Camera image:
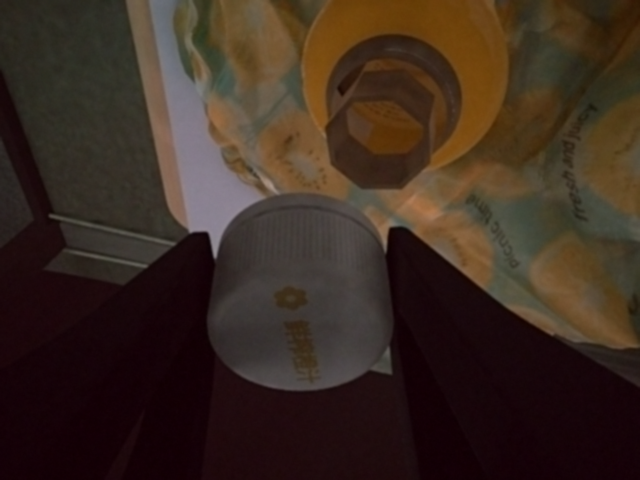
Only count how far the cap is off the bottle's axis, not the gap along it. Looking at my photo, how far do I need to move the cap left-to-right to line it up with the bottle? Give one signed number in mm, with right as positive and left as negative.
+5.8 mm
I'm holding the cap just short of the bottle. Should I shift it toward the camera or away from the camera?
I should shift it toward the camera.
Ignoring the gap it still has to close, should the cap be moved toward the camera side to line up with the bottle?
Yes
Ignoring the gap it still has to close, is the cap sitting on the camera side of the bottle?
No
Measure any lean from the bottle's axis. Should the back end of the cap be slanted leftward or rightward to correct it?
It should be slanted leftward.
